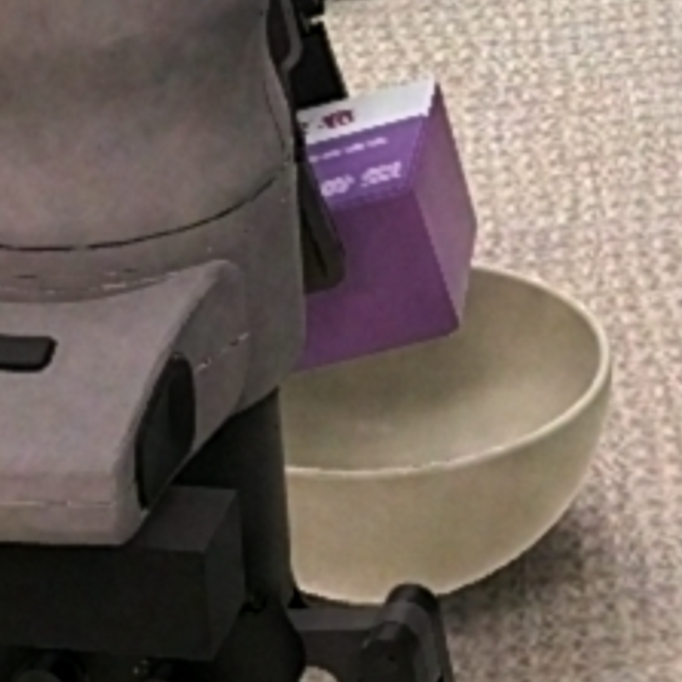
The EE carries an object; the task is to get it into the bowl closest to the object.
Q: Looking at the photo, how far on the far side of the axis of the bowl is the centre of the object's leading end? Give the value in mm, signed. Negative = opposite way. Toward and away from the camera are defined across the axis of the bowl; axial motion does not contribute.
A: -0.2
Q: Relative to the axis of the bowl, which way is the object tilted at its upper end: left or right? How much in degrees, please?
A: 14° left
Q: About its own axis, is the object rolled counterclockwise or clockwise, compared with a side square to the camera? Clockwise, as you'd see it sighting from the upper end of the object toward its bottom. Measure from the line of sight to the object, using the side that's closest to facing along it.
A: Clockwise
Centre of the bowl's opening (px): x=376, y=360
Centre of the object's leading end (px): x=340, y=312
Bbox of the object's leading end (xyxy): [197, 226, 479, 400]
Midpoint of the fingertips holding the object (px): x=316, y=222
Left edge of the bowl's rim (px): x=150, y=375
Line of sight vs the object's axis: 65°
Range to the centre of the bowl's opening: 132.2 cm
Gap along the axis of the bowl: 14.6 mm
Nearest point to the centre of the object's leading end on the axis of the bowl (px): x=372, y=309
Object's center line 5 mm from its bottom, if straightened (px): x=339, y=294
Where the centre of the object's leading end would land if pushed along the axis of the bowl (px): x=344, y=362
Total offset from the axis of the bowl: 8.2 mm
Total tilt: 14°
